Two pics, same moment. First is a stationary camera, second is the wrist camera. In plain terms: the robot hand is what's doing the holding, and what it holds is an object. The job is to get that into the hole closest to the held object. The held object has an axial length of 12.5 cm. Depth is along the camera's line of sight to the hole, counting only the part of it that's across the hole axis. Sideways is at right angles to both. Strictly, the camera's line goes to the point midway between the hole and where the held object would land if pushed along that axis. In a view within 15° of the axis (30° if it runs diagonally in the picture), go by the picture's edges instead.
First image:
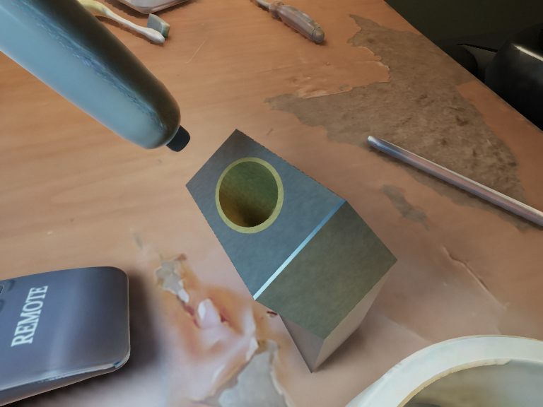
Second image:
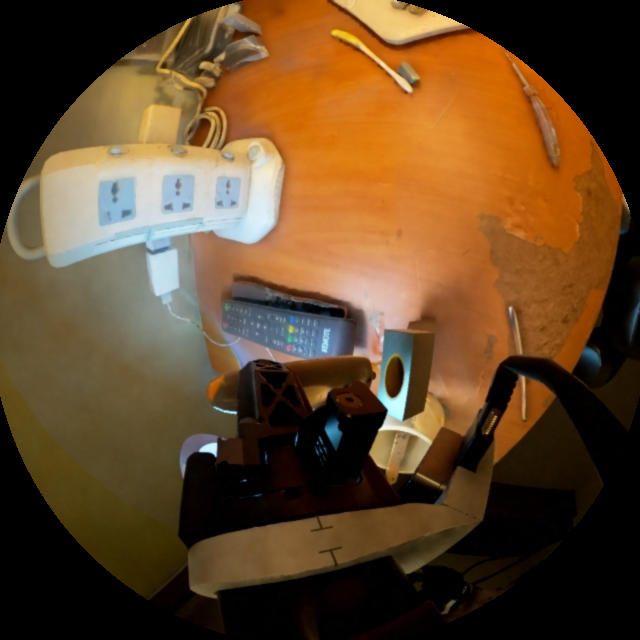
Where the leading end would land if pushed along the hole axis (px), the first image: [236, 188]
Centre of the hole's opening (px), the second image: [394, 377]
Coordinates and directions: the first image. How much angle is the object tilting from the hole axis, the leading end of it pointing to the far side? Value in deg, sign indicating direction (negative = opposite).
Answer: 0
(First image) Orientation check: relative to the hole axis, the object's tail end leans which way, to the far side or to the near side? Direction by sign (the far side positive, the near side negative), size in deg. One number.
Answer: 0
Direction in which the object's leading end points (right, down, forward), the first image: [0.61, 0.53, 0.59]
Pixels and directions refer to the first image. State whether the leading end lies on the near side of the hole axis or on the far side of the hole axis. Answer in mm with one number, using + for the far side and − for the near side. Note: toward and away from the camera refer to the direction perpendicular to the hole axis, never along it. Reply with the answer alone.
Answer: 6
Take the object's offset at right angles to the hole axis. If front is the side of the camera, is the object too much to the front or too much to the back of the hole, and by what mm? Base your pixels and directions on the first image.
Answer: Too much to the back, 6 mm.
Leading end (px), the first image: [183, 143]
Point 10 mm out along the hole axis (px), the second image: [386, 379]
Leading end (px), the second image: [373, 375]
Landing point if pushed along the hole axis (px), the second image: [393, 371]
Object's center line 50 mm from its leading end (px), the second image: [320, 383]
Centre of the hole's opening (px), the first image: [245, 191]
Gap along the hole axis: 25 mm
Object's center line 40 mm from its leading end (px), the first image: [53, 34]
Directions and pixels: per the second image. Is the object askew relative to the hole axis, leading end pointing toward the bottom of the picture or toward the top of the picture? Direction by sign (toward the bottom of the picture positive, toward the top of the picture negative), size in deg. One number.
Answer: 0
